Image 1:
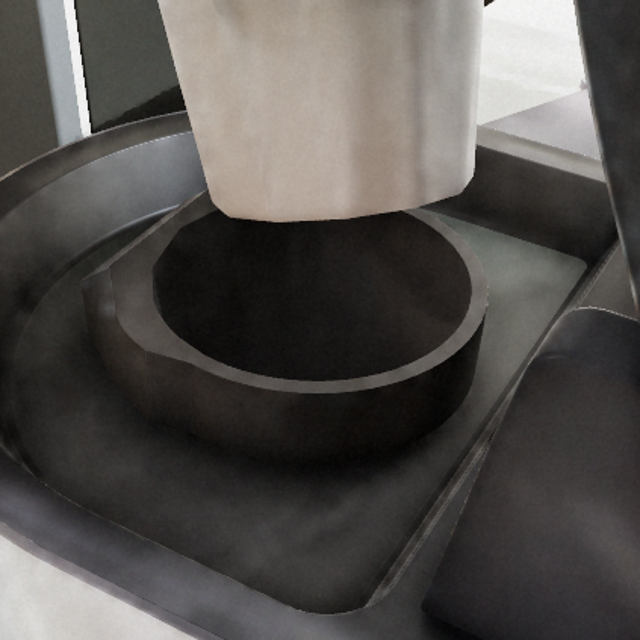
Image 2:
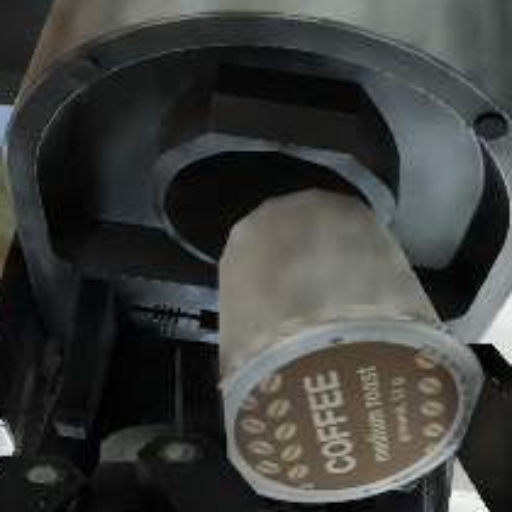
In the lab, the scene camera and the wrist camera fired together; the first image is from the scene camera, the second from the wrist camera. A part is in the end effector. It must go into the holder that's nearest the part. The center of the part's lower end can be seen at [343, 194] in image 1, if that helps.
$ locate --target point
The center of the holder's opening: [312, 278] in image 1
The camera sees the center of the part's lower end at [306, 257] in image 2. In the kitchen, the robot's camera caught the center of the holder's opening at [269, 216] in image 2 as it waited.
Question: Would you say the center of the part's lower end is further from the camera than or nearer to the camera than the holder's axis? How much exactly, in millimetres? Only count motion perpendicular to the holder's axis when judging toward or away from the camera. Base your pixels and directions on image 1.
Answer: Further, 8.0 mm
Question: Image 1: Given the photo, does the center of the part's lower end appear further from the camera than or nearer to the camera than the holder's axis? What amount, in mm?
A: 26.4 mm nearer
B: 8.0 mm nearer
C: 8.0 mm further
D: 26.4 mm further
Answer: C
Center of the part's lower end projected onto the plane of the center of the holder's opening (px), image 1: [340, 249]
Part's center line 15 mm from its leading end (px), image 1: [332, 86]
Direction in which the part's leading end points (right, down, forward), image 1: [0.09, 0.91, 0.39]
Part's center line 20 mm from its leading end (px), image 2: [324, 324]
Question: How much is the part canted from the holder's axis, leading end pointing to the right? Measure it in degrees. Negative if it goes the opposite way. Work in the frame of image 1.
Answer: 8
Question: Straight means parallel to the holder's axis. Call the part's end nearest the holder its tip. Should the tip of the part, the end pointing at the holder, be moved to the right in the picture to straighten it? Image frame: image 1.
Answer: No
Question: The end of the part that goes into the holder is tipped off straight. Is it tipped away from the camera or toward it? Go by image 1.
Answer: toward
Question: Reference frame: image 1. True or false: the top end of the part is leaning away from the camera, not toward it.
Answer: True
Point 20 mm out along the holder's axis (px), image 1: [316, 151]
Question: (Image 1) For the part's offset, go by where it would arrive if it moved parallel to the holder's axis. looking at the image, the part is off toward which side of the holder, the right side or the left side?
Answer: the right side
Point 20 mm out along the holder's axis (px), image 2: [258, 295]
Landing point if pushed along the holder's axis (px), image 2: [309, 221]
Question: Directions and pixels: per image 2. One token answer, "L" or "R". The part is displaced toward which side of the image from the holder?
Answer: R
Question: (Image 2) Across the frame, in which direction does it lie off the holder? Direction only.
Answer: right
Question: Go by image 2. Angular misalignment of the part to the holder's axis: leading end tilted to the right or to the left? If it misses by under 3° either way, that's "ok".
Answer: Left
